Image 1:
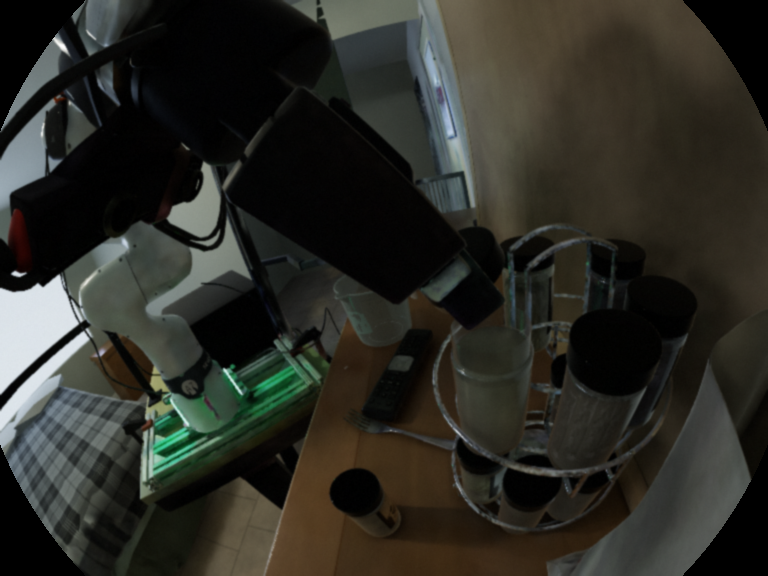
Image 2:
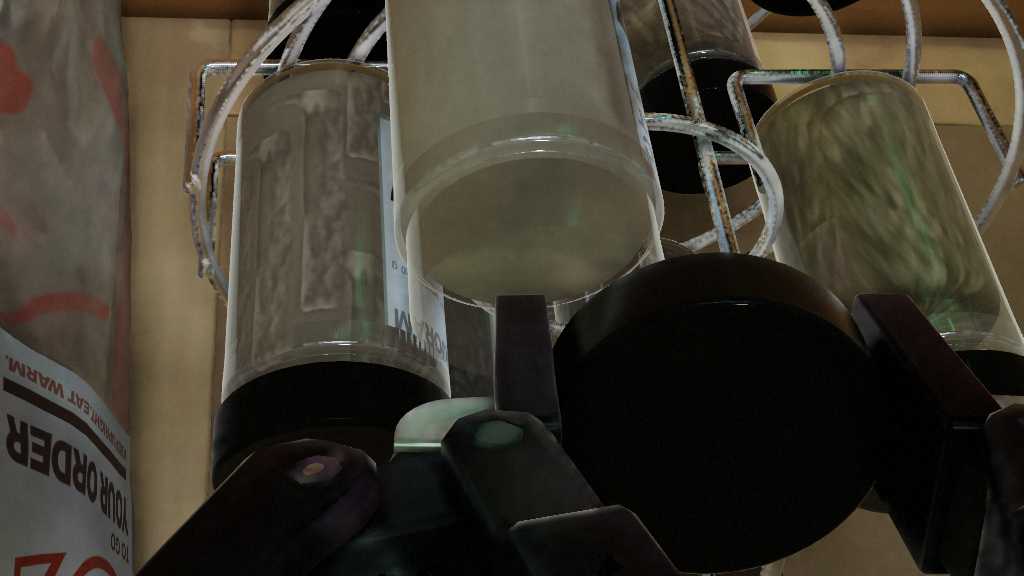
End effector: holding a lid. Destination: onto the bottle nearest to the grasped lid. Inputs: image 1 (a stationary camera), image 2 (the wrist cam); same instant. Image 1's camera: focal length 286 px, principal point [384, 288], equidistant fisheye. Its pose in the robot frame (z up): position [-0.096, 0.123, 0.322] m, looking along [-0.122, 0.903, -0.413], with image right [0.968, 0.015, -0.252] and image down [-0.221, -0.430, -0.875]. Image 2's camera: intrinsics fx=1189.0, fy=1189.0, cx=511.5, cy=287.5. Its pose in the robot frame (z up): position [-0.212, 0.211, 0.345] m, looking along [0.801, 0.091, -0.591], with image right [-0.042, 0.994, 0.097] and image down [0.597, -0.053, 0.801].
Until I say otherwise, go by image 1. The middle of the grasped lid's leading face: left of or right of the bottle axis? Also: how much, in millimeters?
10.0 mm left
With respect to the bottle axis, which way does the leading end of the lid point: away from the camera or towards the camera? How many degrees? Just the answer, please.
12° away
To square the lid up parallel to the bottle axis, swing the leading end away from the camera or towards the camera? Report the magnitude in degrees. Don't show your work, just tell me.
12° towards
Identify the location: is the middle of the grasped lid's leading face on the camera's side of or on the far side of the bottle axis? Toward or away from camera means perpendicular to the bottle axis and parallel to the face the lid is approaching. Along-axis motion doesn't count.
far side
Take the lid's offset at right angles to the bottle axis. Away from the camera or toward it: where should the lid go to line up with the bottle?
Toward it
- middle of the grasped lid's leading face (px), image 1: [464, 273]
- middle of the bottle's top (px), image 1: [491, 347]
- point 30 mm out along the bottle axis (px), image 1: [488, 296]
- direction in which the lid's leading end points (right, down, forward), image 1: [0.61, 0.67, 0.43]
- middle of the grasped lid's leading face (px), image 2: [704, 393]
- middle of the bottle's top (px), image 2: [531, 237]
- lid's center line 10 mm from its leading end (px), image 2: [714, 438]
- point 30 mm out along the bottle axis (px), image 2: [554, 399]
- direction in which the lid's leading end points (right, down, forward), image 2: [0.00, -0.51, 0.86]
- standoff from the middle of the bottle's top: 34.0 mm
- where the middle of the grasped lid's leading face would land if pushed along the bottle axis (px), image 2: [662, 207]
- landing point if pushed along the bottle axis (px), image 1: [471, 328]
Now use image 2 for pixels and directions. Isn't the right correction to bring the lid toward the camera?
No
